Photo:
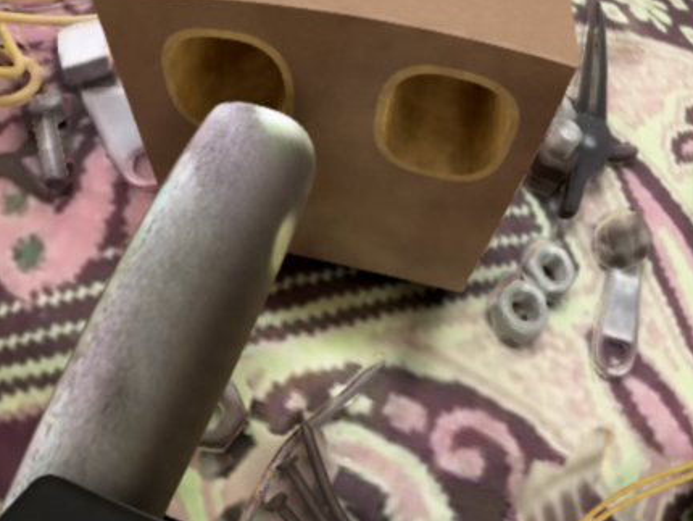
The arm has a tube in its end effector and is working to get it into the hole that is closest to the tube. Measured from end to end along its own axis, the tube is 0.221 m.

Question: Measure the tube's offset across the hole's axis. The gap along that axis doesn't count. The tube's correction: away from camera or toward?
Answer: Away from the camera.
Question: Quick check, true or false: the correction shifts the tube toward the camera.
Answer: False
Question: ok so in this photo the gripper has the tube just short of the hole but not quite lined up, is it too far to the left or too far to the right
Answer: too far to the right
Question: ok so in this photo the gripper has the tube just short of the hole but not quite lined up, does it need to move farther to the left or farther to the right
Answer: farther to the left
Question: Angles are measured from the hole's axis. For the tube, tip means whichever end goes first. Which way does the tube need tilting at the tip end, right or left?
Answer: Left
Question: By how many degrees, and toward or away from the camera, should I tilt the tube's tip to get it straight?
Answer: 3 degrees, away from the camera.
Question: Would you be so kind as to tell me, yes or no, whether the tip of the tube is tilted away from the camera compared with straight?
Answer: No
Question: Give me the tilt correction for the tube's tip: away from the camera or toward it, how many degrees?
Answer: Away from the camera, 3°
